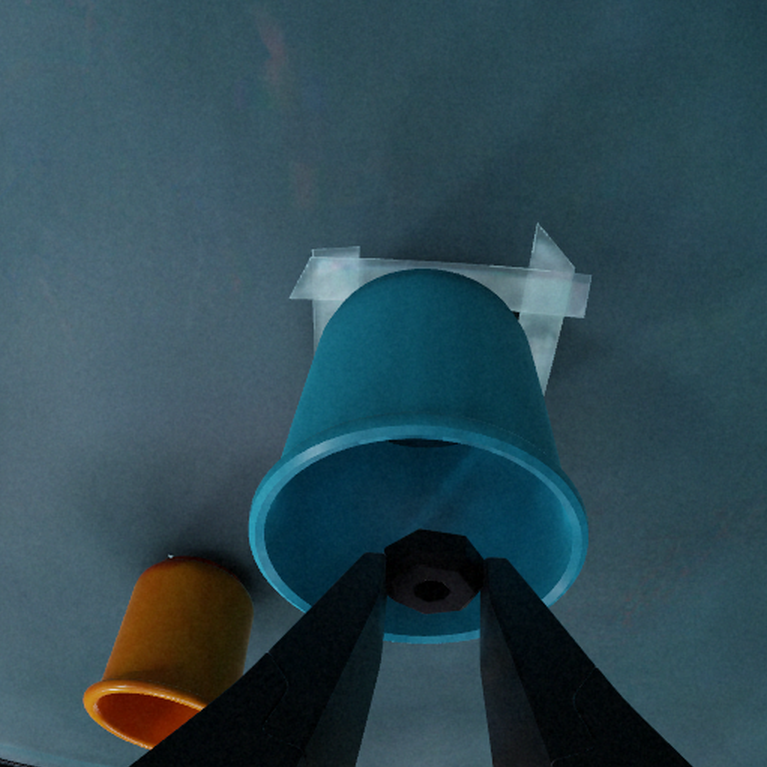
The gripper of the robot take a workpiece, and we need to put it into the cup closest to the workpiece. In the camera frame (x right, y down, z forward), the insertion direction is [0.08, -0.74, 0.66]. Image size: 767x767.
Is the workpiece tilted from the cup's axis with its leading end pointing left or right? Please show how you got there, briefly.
Leading end at [434, 560]
10 mm back along its center line: [430, 606]
If it were straight, that would be at [433, 606]
The difference has a component of 2.4 px left
At about 5.83 px/mm, that's 2.4 / 5.83 = 0.4 mm
Its rear end leans asin(0.4 / 10) = 2° that way, so its leading end points right
Answer: right
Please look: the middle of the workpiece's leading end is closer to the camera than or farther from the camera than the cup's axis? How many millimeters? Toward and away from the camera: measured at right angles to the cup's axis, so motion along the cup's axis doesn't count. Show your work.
Leading end at [434, 560], cup at [417, 558]
Gap along the axis ≈ 8.1 mm
Pushed straight in, it lands at [435, 526]
Its miss has a component of 32.7 px closer to the camera
Scale that way ≈ 3.29 px/mm
Offset = 32.7 / 3.29 = 9.9 mm
Answer: closer, 9.9 mm
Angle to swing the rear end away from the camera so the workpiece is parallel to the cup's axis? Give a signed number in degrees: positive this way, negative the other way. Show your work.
Leading end at [434, 560]
10 mm back along its center line: [430, 606]
If it were straight, that would be at [433, 606]
The difference has a component of 0.2 px farther from the camera
At about 3.28 px/mm, that's 0.2 / 3.28 = 0.1 mm
Its rear end leans asin(0.1 / 10) = 1° that way, so its leading end points closer to the camera
Answer: -1
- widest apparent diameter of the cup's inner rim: 315 px
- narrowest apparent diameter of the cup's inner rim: 201 px
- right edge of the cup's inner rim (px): [573, 562]
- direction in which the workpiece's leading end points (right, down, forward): [0.12, -0.75, 0.66]
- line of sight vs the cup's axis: 52°
